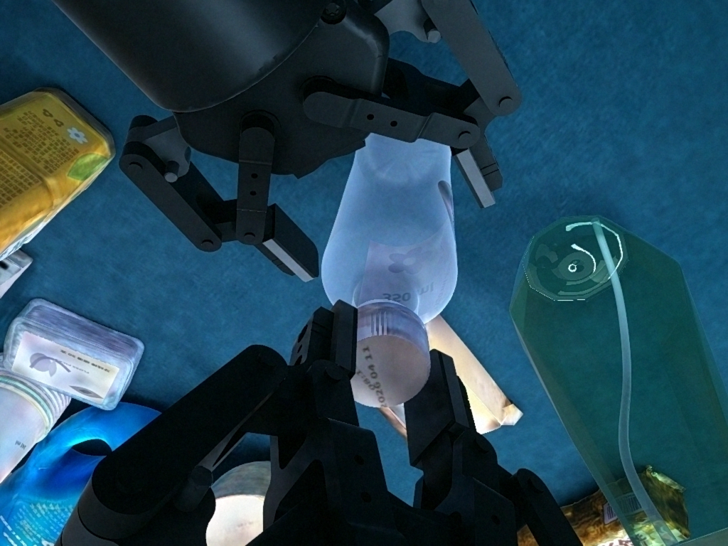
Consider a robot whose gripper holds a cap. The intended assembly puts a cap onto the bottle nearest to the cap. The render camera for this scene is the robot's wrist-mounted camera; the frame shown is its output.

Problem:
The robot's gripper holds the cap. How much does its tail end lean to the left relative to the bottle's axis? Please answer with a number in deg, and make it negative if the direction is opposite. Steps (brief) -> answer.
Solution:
Leading end at [381, 341]
10 mm back along its center line: [382, 358]
If it were straight, that would be at [380, 360]
The difference has a component of 2.6 px to the right
At about 2.95 px/mm, that's 2.6 / 2.95 = 0.9 mm
Its tail end leans asin(0.9 / 10) = 5° that way, so its leading end points to the left
Final answer: -5
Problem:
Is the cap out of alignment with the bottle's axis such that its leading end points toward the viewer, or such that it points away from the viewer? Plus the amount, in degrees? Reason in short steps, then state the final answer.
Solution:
If it were straight, the cap would be seen about 40° from end-on
It's seen about 35° from end-on
Its tail end leans 40 - 35 = 5° toward the viewer, so its leading end points away from the viewer
Final answer: Away, 5 deg
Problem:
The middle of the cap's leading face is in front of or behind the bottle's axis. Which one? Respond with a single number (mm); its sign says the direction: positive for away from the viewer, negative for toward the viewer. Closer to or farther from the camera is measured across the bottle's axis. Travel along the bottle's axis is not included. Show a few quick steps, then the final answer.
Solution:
Leading end at [381, 341], bottle at [382, 327]
Gap along the axis ≈ 5.8 mm
Pushed straight on, it lands at [382, 331]
Its miss has a component of 4.3 px away from the viewer
Scale that way ≈ 2.15 px/mm
Offset = 4.3 / 2.15 = 2.0 mm
Final answer: +2.0
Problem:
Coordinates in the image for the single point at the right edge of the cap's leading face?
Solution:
[427, 342]
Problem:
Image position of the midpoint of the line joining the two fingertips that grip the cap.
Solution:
[381, 357]
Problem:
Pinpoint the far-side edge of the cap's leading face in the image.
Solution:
[379, 378]
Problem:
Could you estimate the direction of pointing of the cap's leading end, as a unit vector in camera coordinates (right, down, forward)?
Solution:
[-0.02, -0.46, 0.89]
